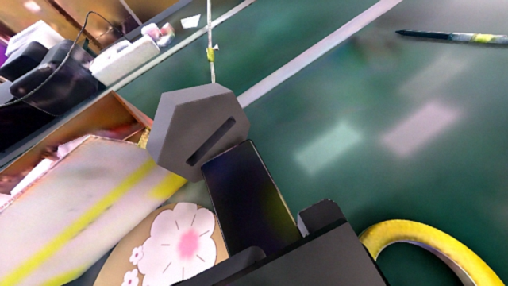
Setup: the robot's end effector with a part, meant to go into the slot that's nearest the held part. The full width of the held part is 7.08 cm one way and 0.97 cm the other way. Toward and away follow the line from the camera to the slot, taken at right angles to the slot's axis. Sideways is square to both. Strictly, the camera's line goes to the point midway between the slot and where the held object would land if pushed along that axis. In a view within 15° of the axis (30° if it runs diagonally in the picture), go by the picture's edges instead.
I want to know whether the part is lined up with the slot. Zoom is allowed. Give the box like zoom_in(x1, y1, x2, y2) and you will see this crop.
zoom_in(150, 50, 370, 270)
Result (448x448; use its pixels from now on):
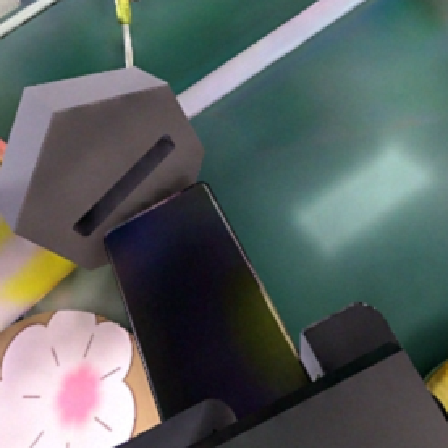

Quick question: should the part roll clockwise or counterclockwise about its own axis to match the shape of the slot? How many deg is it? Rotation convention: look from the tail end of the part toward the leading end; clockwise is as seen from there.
counterclockwise, 0.3°

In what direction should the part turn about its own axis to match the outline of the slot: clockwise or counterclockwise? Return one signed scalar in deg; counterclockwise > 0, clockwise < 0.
+0.3

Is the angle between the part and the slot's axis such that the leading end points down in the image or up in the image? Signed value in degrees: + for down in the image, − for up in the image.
-21.9

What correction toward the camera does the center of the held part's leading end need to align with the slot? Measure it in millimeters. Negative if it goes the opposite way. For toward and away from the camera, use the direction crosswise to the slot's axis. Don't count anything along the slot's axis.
+18.9
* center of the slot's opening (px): [126, 184]
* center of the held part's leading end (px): [154, 208]
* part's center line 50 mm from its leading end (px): [186, 283]
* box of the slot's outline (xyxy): [70, 132, 176, 238]
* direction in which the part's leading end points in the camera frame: [-0.42, -0.78, 0.47]
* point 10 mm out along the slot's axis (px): [136, 193]
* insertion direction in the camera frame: [-0.68, -0.48, 0.55]
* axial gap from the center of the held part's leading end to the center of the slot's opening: 11.7 mm
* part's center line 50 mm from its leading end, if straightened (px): [210, 257]
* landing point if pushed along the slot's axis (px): [143, 198]
